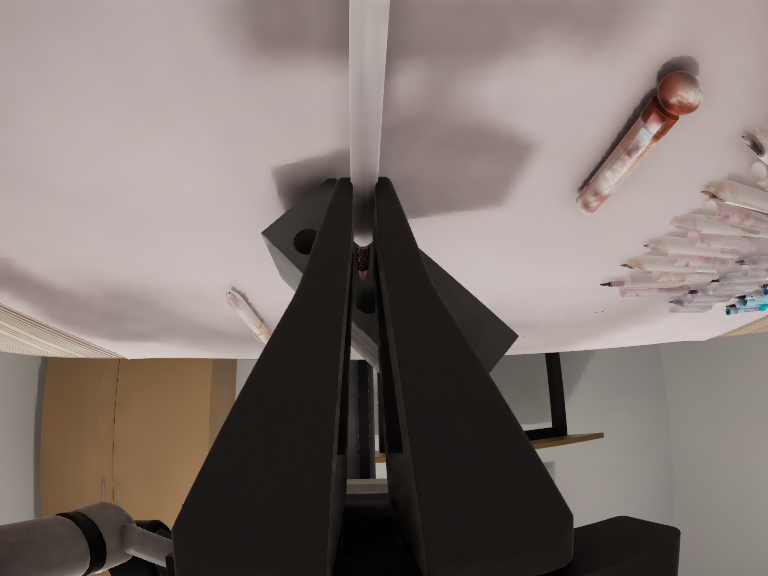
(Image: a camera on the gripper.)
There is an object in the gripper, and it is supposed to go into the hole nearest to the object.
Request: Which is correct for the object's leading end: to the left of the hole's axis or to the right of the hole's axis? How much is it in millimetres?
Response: left, 3 mm
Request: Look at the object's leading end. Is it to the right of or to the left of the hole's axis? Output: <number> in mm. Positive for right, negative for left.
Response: -3
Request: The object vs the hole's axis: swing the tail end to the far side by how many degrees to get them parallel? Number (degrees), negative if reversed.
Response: -7
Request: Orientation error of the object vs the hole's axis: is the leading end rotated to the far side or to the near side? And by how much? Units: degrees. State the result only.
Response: near side, 7°
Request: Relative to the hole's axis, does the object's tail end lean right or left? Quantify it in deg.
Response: left, 1°
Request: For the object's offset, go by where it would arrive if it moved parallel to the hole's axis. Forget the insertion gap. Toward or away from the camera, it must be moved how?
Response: Toward the camera
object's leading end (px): (362, 279)
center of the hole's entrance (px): (369, 298)
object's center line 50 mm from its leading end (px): (364, 161)
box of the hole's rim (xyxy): [354, 284, 385, 313]
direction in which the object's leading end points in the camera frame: [-0.05, 0.46, 0.88]
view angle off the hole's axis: 19°
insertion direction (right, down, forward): [-0.06, 0.36, 0.93]
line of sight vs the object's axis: 29°
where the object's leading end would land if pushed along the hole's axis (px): (362, 292)
